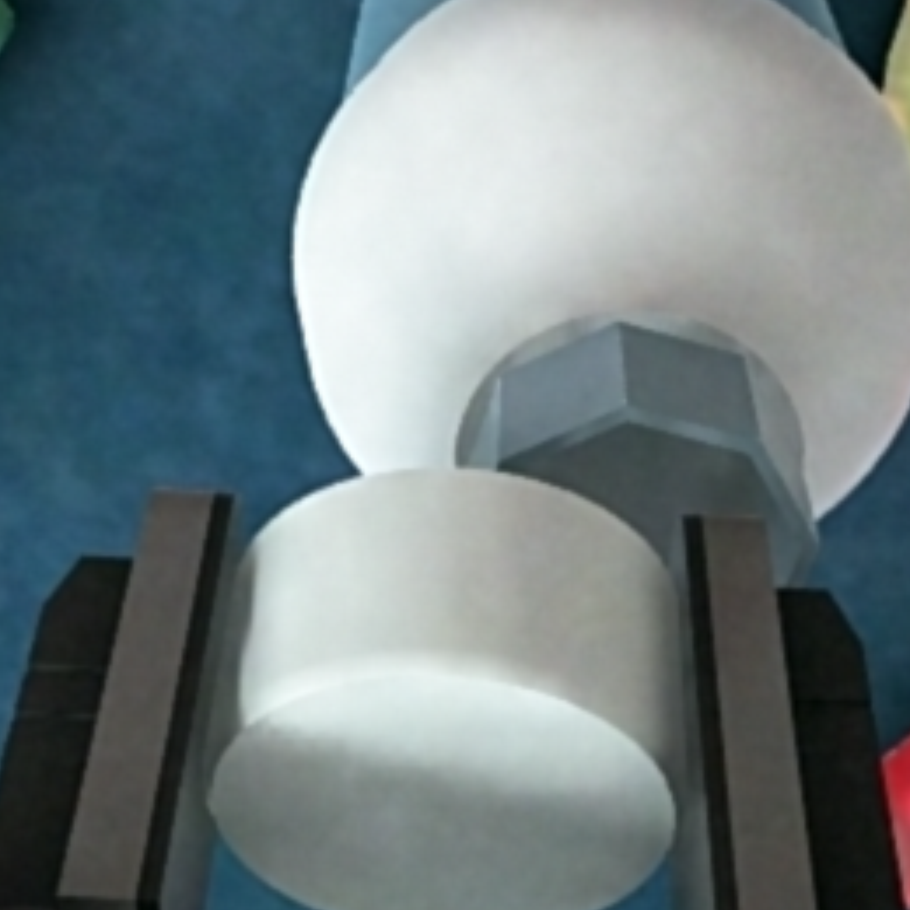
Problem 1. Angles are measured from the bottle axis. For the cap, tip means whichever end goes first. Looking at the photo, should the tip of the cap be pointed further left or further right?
It should be pointed further left.
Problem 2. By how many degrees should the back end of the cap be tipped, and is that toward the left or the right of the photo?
2°, toward the right.
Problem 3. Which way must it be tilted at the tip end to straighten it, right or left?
left
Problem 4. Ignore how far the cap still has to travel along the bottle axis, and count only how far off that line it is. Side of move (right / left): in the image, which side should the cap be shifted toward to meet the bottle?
Right
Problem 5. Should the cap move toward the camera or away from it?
away
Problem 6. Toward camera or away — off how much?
1.4 mm toward the camera.
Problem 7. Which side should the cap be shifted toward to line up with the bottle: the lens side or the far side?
the far side
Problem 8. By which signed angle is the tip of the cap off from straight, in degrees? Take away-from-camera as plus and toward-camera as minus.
-15°
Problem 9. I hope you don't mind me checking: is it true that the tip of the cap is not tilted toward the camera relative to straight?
No
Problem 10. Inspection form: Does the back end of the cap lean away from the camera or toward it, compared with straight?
The back end leans 15° away from the camera.
